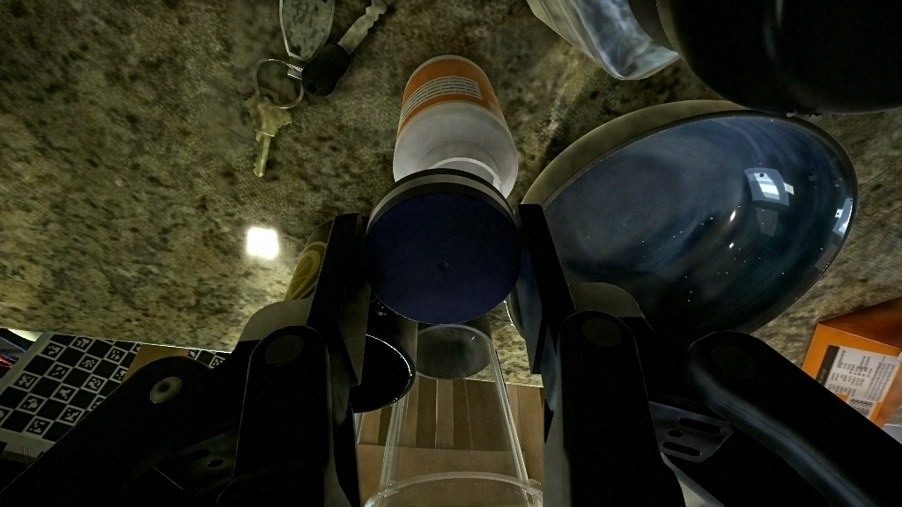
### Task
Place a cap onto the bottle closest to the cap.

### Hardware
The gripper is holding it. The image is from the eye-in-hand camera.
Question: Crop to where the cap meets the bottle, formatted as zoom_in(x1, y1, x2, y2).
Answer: zoom_in(320, 40, 680, 400)
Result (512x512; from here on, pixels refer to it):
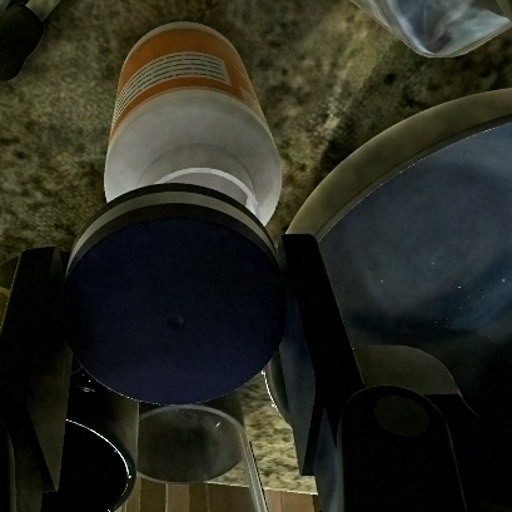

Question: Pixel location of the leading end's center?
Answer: (173, 282)

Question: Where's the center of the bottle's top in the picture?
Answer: (197, 225)

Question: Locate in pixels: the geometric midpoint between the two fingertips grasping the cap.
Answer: (174, 278)

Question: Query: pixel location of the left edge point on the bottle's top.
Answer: (134, 230)

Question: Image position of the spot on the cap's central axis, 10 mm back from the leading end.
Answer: (174, 311)

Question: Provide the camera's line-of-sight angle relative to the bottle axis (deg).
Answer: 31.4°

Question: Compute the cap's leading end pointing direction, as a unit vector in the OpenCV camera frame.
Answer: [-0.04, -0.54, 0.84]

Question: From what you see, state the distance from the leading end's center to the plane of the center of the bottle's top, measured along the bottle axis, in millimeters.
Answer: 35.9 mm

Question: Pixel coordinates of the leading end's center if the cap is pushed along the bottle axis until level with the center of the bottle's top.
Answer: (170, 192)

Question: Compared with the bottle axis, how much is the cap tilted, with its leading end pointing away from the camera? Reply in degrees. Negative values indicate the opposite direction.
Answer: 6.3

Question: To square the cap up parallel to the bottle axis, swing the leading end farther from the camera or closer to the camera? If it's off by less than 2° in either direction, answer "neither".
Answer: closer

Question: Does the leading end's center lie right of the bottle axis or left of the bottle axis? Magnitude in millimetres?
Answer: left, 6.0 mm

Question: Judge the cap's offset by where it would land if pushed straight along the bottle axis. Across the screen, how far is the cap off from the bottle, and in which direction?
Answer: 6.0 mm to the left

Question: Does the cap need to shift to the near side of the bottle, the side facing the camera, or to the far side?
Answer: far
